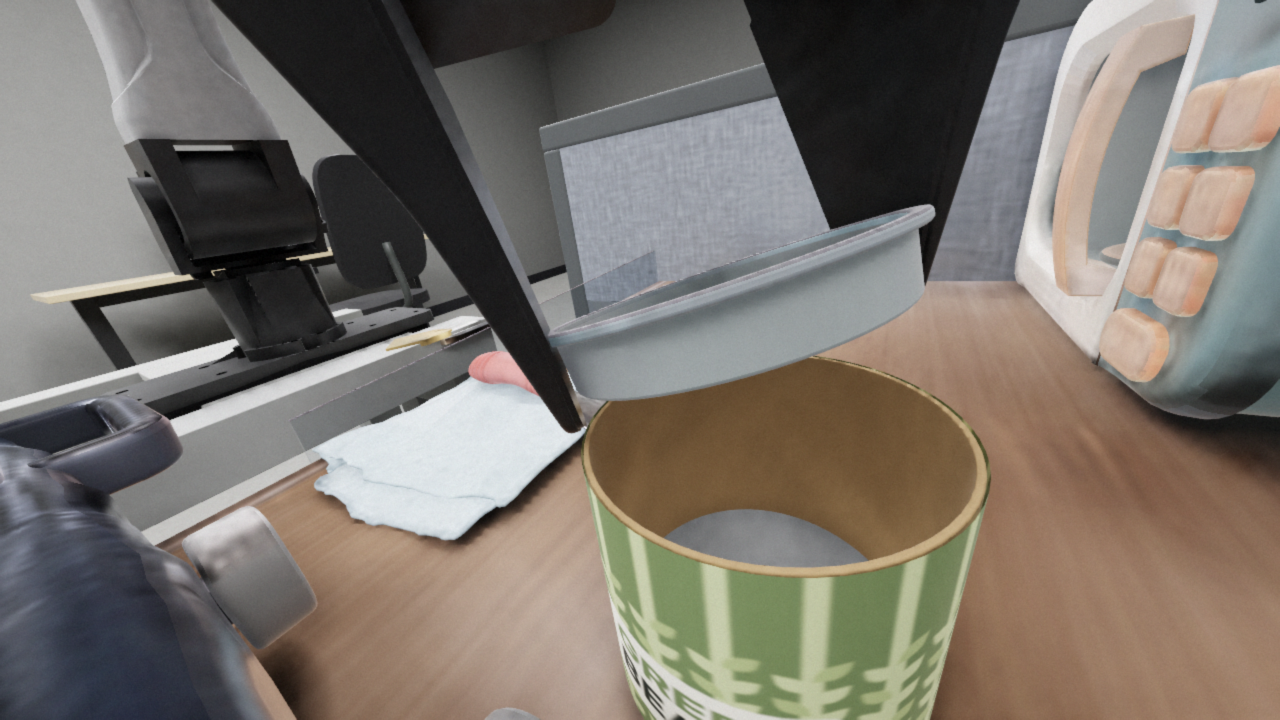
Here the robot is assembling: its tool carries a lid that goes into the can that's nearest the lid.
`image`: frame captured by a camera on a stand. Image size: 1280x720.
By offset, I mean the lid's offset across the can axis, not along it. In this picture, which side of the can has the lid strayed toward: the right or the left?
It has strayed toward the left.
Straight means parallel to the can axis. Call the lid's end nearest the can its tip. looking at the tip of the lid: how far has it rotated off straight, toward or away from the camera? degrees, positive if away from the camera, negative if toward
-8°
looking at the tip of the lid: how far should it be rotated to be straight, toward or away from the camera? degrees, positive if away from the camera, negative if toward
+8°
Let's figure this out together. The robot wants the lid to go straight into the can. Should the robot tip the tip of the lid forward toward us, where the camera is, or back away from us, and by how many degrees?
Back away from us, 8 degrees.
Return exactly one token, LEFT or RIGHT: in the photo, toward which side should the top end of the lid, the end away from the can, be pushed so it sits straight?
RIGHT
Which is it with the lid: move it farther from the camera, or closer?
Move it closer to the camera, 6.7 mm.
